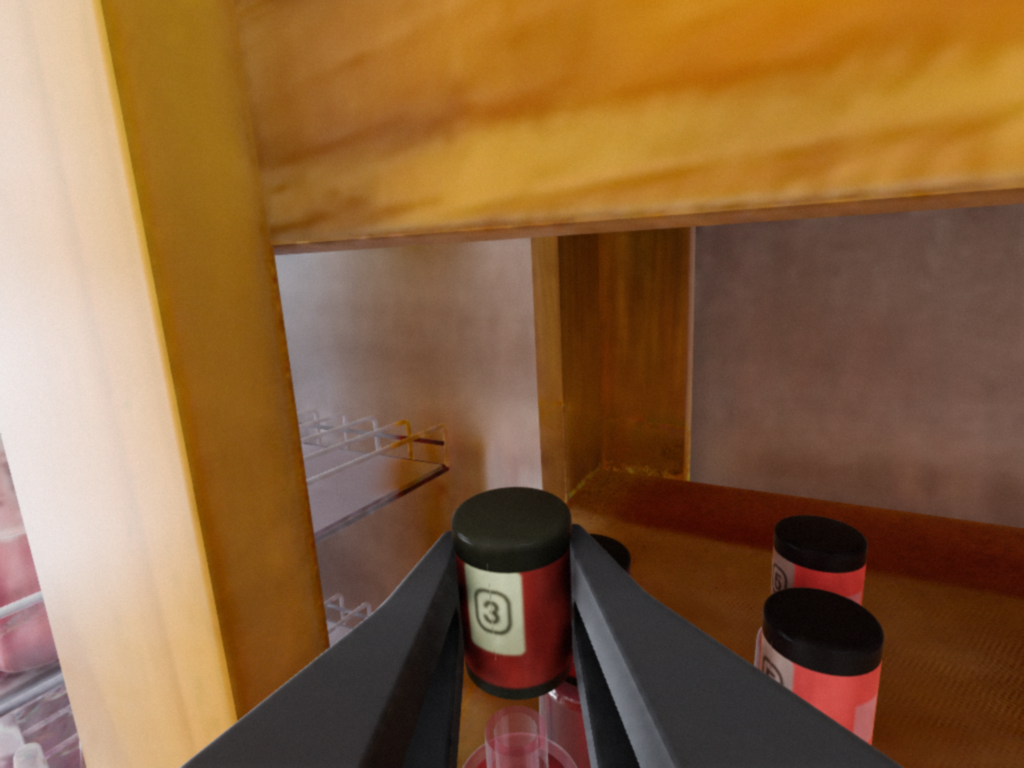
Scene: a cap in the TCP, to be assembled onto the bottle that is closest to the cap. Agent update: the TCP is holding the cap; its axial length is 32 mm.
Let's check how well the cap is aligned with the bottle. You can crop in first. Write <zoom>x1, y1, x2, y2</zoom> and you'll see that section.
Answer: <zoom>360, 328, 800, 768</zoom>
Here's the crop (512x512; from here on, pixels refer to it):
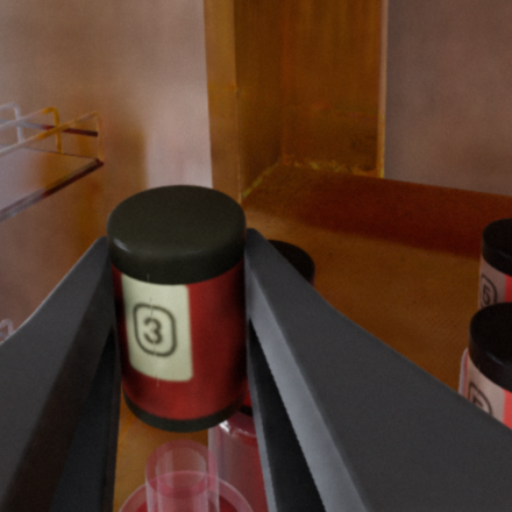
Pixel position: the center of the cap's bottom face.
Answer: [185, 381]
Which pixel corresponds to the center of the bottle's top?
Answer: [181, 467]
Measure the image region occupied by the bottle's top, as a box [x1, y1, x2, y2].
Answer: [145, 439, 217, 499]
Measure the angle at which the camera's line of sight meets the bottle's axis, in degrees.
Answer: 46°
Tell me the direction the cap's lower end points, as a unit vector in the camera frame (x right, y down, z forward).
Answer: [0.05, 0.96, 0.27]
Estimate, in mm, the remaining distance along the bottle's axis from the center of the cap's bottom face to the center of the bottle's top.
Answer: 18.9 mm
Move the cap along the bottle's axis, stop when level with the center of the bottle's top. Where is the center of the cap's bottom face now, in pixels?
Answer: [190, 474]
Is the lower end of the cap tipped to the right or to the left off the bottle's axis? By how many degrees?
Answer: 0°
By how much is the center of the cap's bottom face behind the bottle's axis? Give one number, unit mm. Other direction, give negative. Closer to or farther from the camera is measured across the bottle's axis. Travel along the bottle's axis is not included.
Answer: -1.5
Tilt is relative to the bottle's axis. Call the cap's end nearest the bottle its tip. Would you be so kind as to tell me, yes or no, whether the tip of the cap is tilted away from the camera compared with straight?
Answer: Yes
